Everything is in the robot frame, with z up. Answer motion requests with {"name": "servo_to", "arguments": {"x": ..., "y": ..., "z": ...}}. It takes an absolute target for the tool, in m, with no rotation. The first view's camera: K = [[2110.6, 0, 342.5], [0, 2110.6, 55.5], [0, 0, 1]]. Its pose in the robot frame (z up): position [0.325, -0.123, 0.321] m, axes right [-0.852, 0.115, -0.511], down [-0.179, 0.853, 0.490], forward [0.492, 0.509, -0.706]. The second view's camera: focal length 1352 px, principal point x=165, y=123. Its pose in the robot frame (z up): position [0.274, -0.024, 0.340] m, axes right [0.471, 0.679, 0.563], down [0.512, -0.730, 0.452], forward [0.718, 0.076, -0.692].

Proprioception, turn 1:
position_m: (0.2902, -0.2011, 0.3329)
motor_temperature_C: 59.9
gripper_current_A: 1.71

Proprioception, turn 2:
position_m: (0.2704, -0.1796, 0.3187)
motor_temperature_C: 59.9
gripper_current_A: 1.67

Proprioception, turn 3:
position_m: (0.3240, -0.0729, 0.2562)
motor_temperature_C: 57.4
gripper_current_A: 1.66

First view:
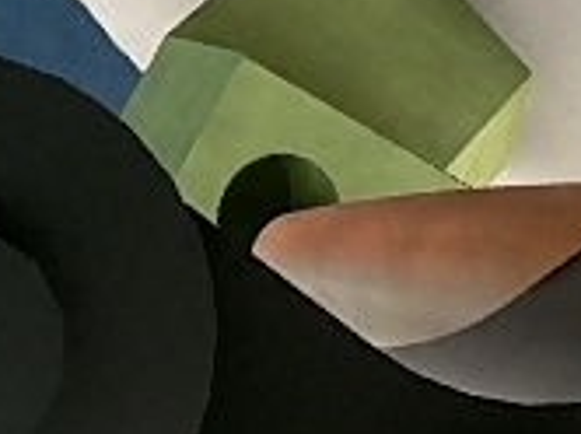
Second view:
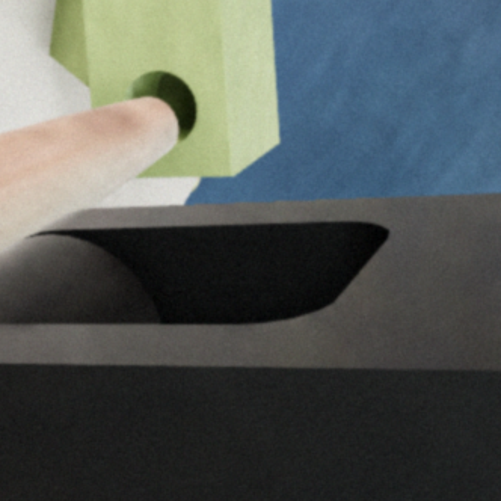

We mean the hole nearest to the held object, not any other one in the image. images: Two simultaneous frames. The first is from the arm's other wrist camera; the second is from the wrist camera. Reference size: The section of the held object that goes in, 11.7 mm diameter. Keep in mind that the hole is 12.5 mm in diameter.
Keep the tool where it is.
{"name": "servo_to", "arguments": {"x": 0.3240, "y": -0.0729, "z": 0.2562}}
